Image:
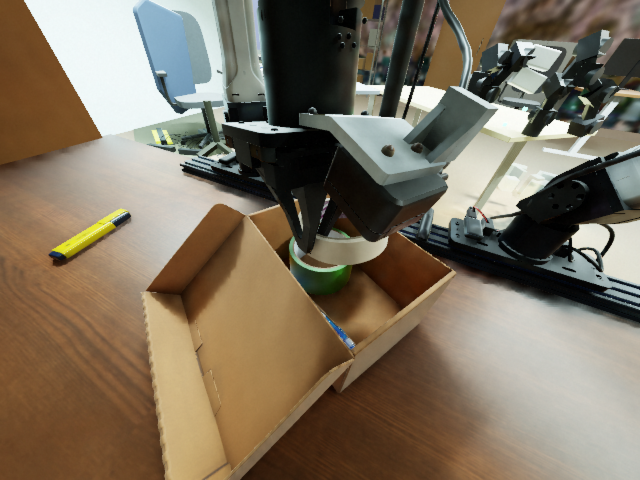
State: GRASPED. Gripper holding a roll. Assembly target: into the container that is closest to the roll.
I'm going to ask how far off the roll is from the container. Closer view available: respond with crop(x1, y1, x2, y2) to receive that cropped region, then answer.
crop(210, 130, 530, 450)
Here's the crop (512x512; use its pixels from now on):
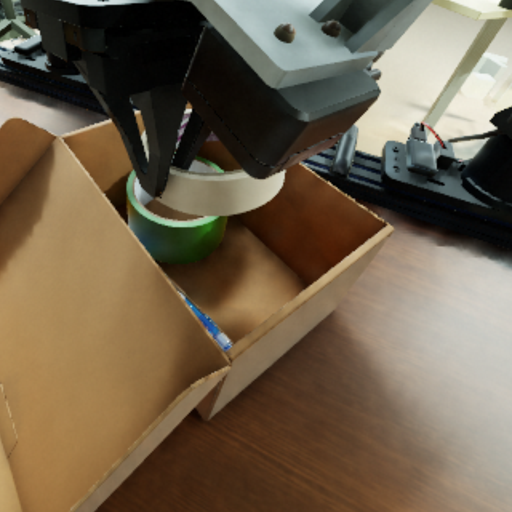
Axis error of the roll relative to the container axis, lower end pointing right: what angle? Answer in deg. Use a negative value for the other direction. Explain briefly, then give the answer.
Lower end at [212, 170]
20 mm back along its center line: [212, 143]
If it were straight, that would be at [216, 146]
The difference has a component of 4.6 px left
At about 1.63 px/mm, that's 4.6 / 1.63 = 2.8 mm
Its upper end leans asin(2.8 / 20) = 8° that way, so its lower end points right
Answer: 8
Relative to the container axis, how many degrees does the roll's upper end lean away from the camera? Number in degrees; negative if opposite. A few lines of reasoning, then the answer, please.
Lower end at [212, 170]
20 mm back along its center line: [212, 143]
If it were straight, that would be at [216, 146]
The difference has a component of 2.1 px away from the camera
At about 0.98 px/mm, that's 2.1 / 0.98 = 2.1 mm
Its upper end leans asin(2.1 / 20) = 6° that way, so its lower end points towards the camera
Answer: 6
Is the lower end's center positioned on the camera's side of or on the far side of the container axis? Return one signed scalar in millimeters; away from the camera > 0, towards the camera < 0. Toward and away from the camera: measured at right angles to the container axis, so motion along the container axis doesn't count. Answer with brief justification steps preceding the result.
Lower end at [212, 170], container at [208, 178]
Gap along the axis ≈ 8.9 mm
Pushed straight in, it lands at [210, 180]
Its miss has a component of 1.0 px towards the camera
Scale that way ≈ 1.01 px/mm
Offset = 1.0 / 1.01 = 1.0 mm
Answer: -1.0
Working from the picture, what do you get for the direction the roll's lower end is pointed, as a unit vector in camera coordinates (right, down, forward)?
[0.06, 0.82, 0.58]
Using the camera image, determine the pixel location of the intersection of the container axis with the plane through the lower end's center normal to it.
[209, 169]
